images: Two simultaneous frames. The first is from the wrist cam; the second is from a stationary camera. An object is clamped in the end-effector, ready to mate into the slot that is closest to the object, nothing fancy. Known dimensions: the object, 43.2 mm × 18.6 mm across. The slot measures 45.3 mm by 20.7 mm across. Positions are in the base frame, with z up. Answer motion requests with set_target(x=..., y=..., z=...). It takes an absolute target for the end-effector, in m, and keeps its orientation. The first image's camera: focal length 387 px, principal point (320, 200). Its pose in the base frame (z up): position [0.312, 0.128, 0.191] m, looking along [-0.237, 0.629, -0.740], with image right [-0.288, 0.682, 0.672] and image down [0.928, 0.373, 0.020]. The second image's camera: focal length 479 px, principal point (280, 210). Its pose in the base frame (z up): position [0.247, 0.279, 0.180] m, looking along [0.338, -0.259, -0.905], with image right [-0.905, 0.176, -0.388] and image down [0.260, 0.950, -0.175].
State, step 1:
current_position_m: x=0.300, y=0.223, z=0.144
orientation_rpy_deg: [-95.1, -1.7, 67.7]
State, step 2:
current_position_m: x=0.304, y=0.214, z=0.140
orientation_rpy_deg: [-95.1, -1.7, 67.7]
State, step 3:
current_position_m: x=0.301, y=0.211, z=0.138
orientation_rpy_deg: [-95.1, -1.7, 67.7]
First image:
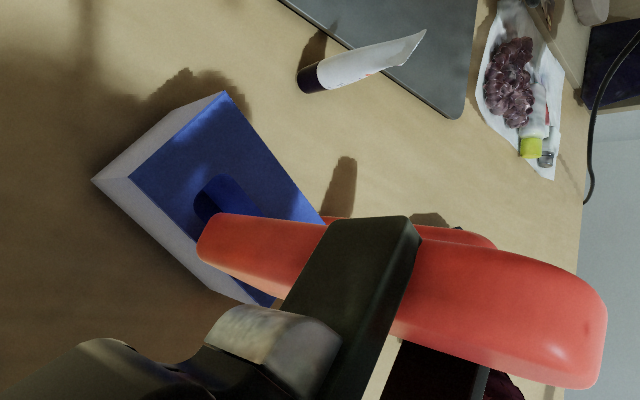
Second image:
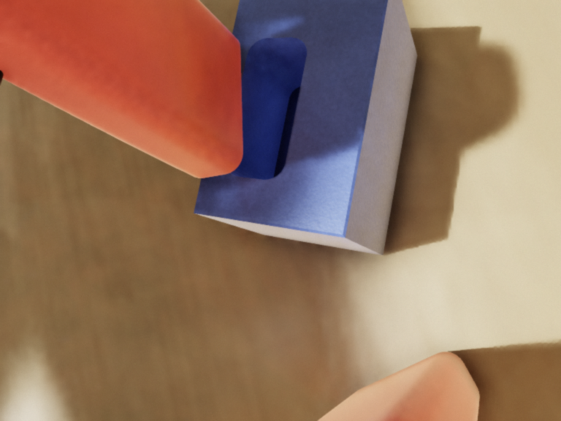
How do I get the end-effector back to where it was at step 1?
set_target(x=0.300, y=0.223, z=0.144)

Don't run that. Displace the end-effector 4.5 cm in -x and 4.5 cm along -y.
set_target(x=0.256, y=0.166, z=0.138)

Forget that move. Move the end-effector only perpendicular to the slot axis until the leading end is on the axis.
set_target(x=0.290, y=0.211, z=0.138)
